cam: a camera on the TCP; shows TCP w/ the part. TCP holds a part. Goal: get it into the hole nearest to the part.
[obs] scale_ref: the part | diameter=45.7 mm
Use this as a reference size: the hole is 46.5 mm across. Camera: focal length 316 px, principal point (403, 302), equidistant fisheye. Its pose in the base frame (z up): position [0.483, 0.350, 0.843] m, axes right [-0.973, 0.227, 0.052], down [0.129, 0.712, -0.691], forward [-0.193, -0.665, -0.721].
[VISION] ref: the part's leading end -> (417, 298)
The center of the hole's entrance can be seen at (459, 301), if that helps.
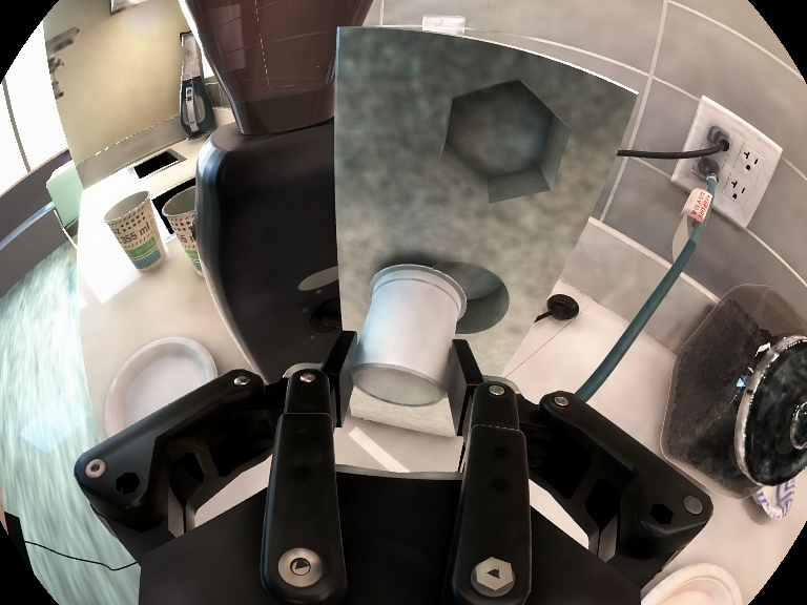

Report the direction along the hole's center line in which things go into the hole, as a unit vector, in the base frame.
[-0.41, -0.91, 0.00]
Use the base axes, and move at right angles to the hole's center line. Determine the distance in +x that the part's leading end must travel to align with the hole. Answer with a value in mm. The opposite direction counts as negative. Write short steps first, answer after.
Move right ≈ 19.3 mm, along [-0.91, 0.41, 0.01]
Move away from the camera ≈ -0.7 mm, along [-0.01, 0.00, -1.00]
x: 19.3 × -0.91 + -0.7 × -0.01 = -17.6 mm
So: -17.6
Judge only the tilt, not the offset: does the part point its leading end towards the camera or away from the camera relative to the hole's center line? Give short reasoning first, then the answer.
Leading end at (417, 298)
30 mm back along its center line: (404, 354)
If it were straight, that would be at (404, 350)
The difference has a component of 4.3 px away from the camera
At about 1.41 px/mm, that's 4.3 / 1.41 = 3.0 mm
Its rear end leans asin(3.0 / 30) = 6° that way, so its leading end points towards the camera
So: Towards
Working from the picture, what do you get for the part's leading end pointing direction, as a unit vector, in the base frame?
[-0.41, -0.90, 0.10]
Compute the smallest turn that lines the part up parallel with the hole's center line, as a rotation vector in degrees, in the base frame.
[5, -2, 0]
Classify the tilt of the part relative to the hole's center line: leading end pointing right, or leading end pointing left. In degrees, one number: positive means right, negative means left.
0
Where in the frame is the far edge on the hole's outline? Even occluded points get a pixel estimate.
(451, 333)
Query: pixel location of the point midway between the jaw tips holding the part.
(402, 354)
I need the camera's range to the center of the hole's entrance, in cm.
14.7 cm
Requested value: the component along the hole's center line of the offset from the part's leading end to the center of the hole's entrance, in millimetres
1.7 mm
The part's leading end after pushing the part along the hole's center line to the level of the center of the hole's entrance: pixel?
(417, 295)
